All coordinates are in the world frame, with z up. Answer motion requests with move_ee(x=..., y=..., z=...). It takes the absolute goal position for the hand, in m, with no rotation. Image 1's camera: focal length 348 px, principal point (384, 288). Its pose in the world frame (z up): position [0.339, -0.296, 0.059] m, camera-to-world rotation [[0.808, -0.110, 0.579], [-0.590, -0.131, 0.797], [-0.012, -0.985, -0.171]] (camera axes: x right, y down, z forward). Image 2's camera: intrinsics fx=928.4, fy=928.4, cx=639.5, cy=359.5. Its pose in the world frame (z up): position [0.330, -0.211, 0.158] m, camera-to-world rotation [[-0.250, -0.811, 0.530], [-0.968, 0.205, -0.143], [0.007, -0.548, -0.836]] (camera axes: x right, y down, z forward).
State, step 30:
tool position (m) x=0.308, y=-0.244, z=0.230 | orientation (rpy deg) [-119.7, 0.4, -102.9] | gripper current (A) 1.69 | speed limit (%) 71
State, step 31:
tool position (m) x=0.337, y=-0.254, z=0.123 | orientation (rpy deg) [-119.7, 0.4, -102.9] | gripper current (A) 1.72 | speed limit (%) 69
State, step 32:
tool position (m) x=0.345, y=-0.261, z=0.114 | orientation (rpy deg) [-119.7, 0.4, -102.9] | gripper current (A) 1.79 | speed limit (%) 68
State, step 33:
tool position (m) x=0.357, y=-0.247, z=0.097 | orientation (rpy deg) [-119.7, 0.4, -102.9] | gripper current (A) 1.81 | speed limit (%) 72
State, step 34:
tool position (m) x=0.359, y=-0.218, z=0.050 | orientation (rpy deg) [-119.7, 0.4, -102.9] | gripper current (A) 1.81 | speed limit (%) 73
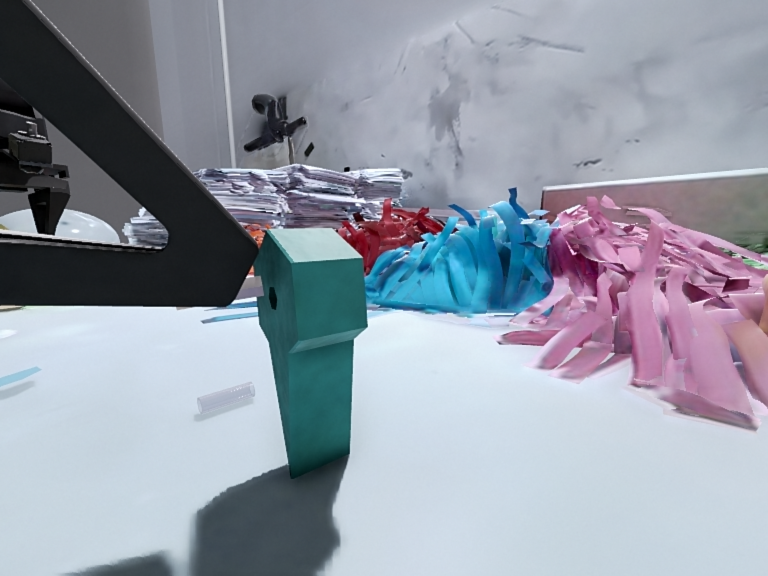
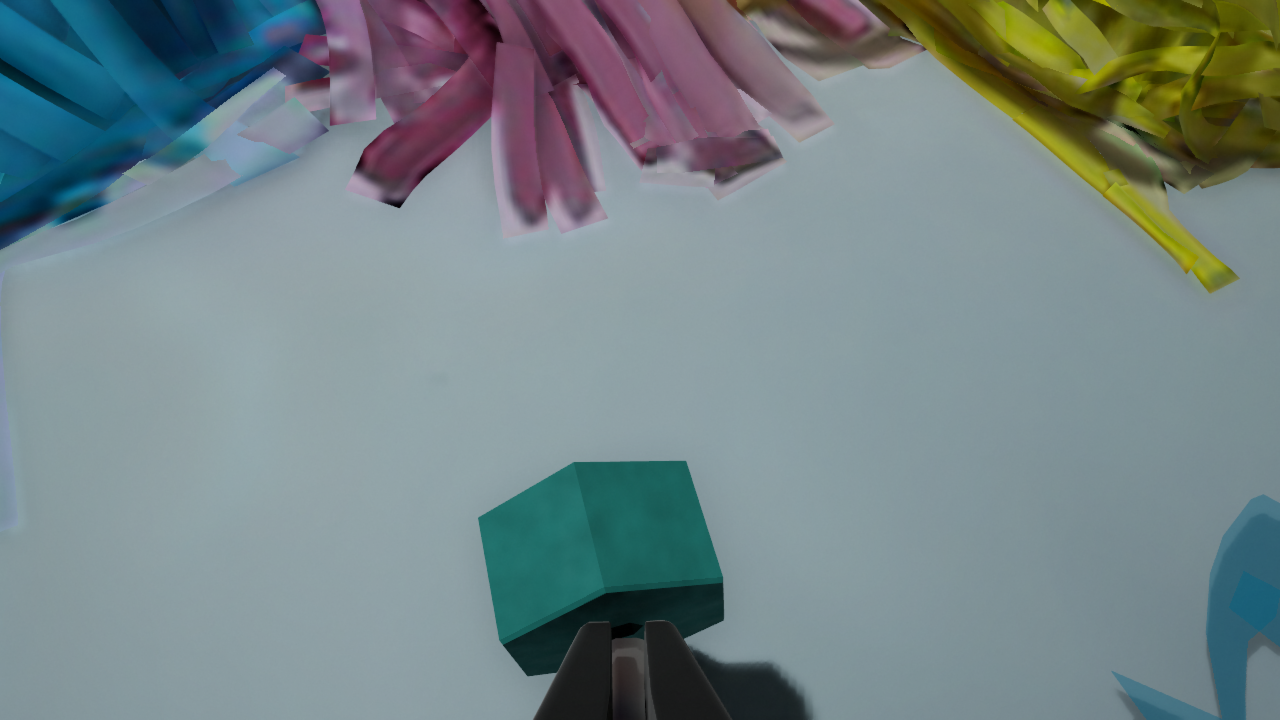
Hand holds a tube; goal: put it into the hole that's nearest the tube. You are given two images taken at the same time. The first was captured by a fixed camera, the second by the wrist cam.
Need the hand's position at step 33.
x=0.357, y=-0.247, z=0.097
